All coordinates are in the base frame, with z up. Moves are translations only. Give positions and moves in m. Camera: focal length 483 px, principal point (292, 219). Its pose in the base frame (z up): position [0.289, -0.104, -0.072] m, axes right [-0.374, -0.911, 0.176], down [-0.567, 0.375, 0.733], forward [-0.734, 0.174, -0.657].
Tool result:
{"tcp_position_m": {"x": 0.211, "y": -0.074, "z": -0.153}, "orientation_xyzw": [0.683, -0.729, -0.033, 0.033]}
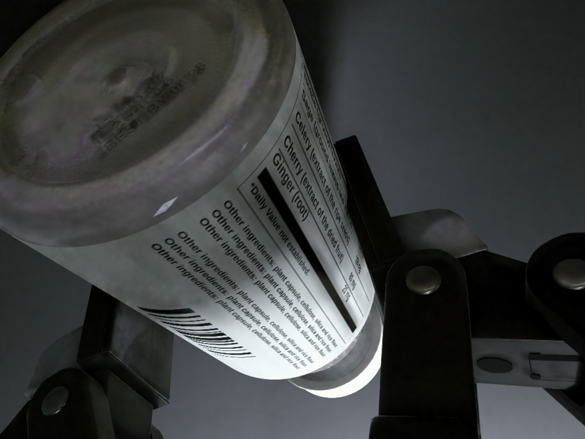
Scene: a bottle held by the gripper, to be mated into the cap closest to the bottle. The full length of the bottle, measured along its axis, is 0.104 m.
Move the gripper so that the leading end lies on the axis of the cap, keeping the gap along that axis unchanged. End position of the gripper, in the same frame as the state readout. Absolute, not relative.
{"x": 0.211, "y": -0.073, "z": -0.158}
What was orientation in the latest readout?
[0.683, -0.729, -0.033, 0.033]
